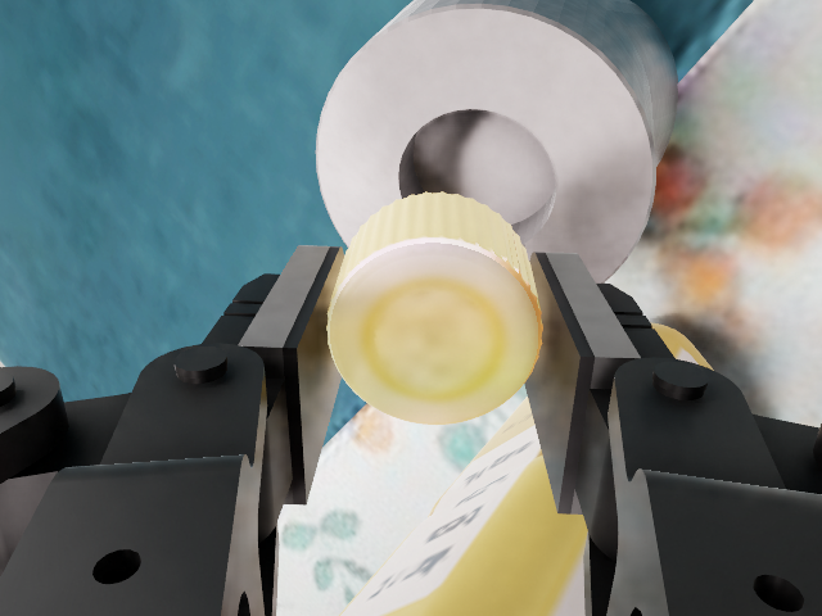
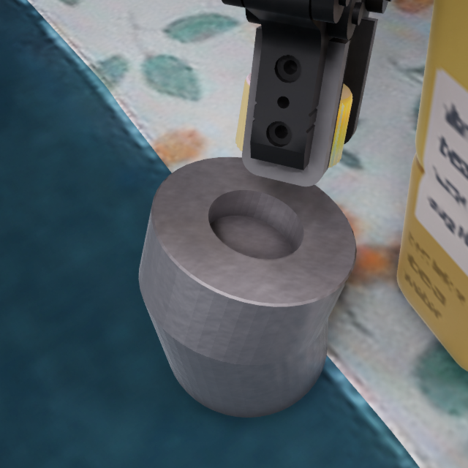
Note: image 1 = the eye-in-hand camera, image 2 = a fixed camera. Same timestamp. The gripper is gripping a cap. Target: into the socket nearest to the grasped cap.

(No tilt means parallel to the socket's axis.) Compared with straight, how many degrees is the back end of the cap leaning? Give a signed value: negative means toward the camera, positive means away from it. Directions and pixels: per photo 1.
-13°
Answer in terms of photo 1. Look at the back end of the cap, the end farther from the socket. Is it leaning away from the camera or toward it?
Toward it
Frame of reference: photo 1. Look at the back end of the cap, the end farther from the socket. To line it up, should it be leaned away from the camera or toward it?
Away
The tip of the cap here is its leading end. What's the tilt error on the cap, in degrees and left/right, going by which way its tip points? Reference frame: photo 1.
8° left
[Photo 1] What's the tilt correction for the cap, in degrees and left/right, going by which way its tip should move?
8° right
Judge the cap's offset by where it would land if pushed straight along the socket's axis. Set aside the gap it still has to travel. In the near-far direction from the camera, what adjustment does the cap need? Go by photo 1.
Move it nearer the camera.
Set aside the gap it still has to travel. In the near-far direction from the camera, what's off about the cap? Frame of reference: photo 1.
It's too far from the camera.
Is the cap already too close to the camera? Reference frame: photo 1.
No
